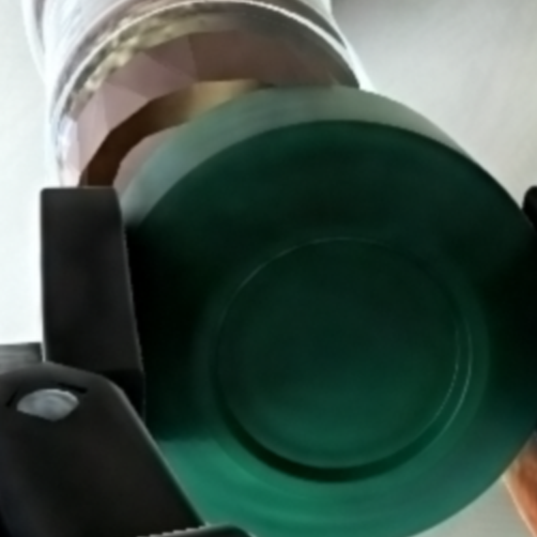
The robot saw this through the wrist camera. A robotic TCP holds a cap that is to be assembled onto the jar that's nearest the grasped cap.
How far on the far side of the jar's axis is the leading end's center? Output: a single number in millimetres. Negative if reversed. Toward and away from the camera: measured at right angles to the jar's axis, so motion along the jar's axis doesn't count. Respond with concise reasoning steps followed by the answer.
Leading end at [304, 280], jar at [231, 237]
Gap along the axis ≈ 14.9 mm
Pushed straight on, it lands at [283, 217]
Its miss has a component of 4.9 px to the near side
Scale that way ≈ 8.59 px/mm
Offset = 4.9 / 8.59 = 0.6 mm
Final answer: -0.6
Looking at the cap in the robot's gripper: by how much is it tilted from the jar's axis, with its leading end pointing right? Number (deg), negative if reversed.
-2
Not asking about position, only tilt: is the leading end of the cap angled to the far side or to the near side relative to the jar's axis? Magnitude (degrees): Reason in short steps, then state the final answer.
If it were straight, the cap would be seen about 28° from end-on
It's seen about 23° from end-on
Its tail end leans 28 - 23 = 5° to the near side, so its leading end points to the far side
Final answer: 5 deg to the far side
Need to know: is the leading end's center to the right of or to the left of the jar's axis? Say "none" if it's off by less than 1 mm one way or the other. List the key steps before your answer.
Leading end at [304, 280], jar at [231, 237]
Gap along the axis ≈ 14.9 mm
Pushed straight on, it lands at [283, 217]
Its miss has a component of 55.7 px right
Scale that way ≈ 9.39 px/mm
Offset = 55.7 / 9.39 = 5.9 mm
Final answer: right
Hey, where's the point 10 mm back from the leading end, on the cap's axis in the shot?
[321, 319]
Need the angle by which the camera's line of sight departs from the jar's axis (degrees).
26
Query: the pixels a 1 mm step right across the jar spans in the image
9.4
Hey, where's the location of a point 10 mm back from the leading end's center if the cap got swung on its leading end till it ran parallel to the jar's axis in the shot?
[320, 328]
